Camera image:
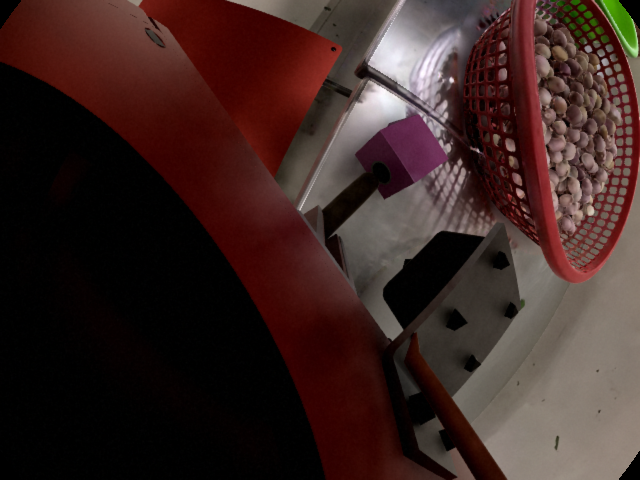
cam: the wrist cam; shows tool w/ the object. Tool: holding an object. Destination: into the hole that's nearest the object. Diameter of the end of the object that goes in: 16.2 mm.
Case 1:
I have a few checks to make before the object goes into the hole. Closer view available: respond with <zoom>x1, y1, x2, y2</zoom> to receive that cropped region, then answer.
<zoom>290, 120, 400, 230</zoom>
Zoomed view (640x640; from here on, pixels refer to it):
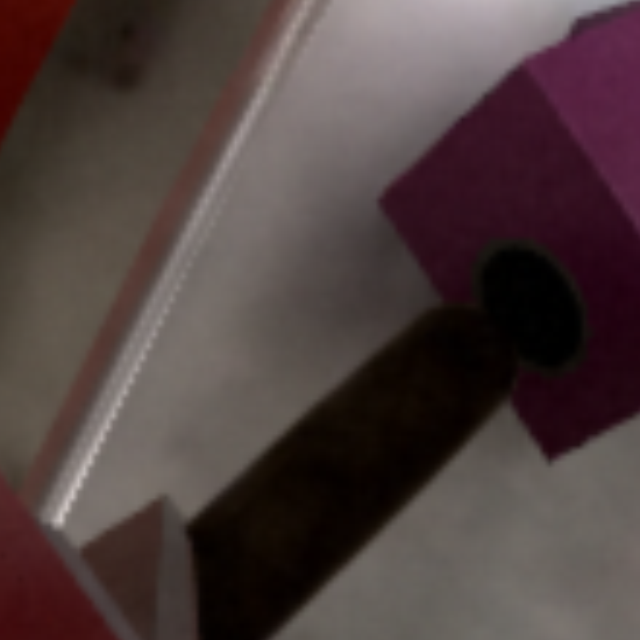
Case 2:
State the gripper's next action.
Swing the object's rear end 9° up in the image and 7° away from the camera, pivoting on its leading end. Shift the object 0.7 mm up in the image and 2.3 mm toward the camera. Then slide it straight in.
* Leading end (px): [475, 346]
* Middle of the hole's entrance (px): [530, 307]
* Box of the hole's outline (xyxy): [481, 247, 581, 366]
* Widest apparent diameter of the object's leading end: 115 px
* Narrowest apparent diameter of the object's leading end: 81 px
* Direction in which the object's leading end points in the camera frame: [0.62, -0.62, 0.48]
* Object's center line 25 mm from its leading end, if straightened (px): [337, 429]
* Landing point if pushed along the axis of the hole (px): [523, 317]
